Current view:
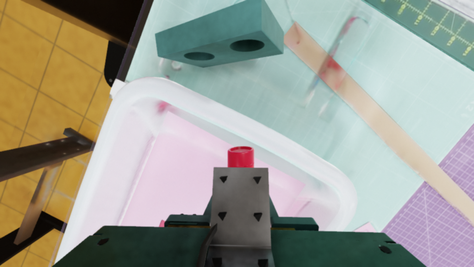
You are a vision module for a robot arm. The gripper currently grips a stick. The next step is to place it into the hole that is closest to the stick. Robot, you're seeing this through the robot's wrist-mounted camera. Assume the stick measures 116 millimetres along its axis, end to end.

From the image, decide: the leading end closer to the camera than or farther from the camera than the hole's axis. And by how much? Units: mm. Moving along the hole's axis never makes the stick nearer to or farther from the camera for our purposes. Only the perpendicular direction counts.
Hard to tell from this view: somewhere between 4.0 mm farther and 15.0 mm farther. I'd look again from closer, or from another side.
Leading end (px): [240, 148]
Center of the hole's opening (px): [247, 46]
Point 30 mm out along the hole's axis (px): [248, 82]
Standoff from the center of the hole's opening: 93.5 mm
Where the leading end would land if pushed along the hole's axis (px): [237, 49]
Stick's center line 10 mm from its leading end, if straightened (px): [241, 158]
